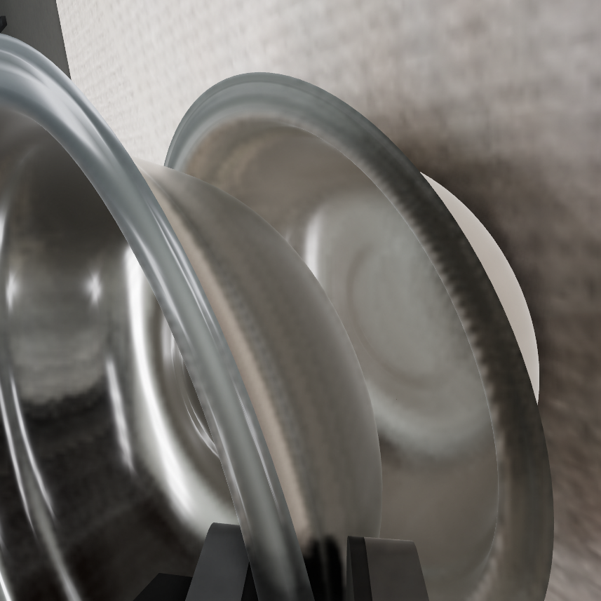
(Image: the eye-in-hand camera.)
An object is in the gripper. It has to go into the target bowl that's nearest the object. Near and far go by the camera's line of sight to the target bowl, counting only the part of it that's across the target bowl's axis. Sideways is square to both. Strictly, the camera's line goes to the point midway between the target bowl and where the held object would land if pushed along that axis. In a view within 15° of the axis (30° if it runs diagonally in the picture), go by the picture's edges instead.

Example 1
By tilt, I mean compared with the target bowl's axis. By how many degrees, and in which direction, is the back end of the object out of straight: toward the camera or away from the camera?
11.1°, toward the camera
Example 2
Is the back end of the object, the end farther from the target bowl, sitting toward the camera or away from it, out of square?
Toward the camera
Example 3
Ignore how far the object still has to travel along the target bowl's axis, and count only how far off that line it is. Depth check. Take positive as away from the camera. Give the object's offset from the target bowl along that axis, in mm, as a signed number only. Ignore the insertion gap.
-6
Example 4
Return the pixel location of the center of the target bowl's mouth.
(271, 363)
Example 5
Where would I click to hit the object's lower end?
(232, 382)
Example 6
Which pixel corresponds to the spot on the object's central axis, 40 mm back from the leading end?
(51, 459)
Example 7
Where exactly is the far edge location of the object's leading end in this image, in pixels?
(162, 411)
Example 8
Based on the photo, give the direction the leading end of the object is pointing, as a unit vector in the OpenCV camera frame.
[0.75, -0.15, 0.64]
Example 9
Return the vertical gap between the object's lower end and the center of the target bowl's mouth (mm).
14 mm
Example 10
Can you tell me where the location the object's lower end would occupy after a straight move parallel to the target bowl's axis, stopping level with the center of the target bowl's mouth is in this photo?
(283, 362)
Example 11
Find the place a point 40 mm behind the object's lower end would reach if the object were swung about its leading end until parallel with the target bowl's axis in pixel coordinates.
(43, 459)
